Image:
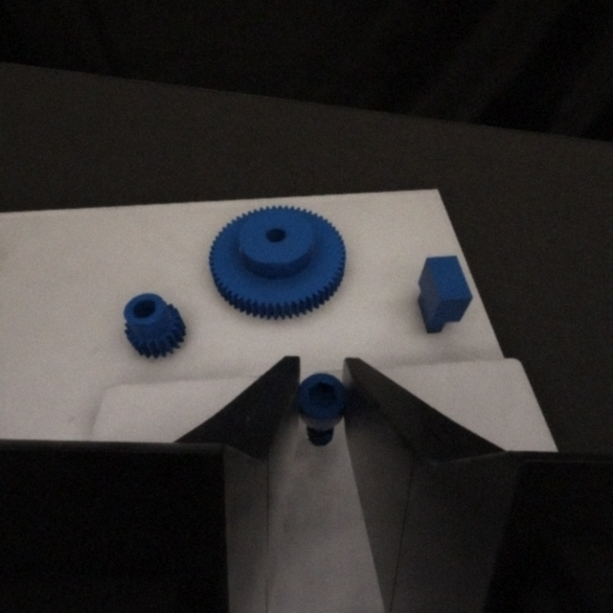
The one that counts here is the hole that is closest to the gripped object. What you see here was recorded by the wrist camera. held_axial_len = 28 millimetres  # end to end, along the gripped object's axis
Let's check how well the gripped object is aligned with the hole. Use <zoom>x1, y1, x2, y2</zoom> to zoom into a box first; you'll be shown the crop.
<zoom>270, 380, 380, 490</zoom>
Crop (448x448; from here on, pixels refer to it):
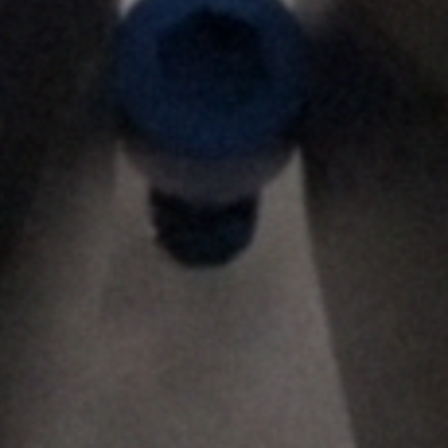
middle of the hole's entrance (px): (200, 211)
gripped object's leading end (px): (203, 213)
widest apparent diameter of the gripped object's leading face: 109 px
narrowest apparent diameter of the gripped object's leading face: 105 px
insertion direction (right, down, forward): [0.01, 0.58, 0.82]
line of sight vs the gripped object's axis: 19°
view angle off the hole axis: 18°
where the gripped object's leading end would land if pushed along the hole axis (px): (202, 246)
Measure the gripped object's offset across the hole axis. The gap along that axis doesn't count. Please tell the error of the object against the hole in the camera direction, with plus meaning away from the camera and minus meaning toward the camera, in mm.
-3 mm
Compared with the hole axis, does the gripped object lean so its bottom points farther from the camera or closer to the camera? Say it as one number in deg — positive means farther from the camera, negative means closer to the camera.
-1
